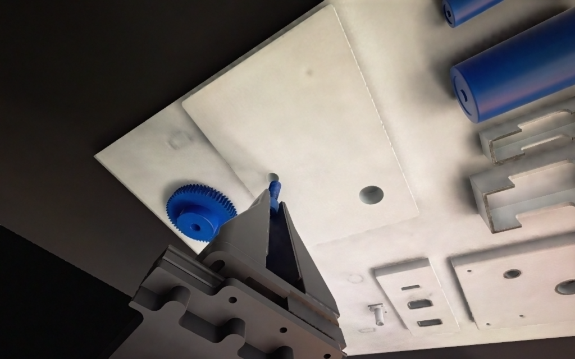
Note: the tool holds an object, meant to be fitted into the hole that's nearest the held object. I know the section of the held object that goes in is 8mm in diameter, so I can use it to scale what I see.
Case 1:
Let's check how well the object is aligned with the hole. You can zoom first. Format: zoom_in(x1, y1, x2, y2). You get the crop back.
zoom_in(210, 130, 310, 230)
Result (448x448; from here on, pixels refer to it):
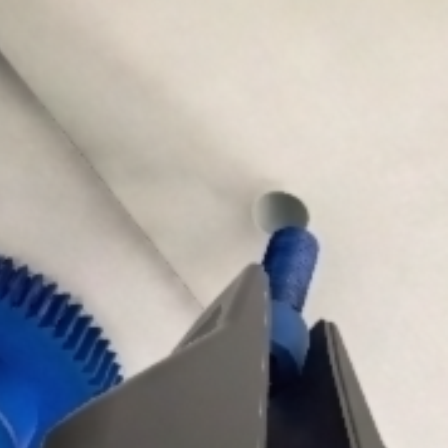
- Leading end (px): (294, 246)
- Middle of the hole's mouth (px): (280, 215)
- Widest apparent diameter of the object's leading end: 51 px
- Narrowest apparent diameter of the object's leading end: 39 px
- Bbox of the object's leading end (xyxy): [269, 225, 319, 266]
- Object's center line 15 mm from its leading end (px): (274, 307)
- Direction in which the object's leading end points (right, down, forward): [0.16, -0.59, 0.79]
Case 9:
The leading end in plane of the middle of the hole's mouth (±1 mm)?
No
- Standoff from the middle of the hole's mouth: 7 mm
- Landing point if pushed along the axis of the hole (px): (302, 219)
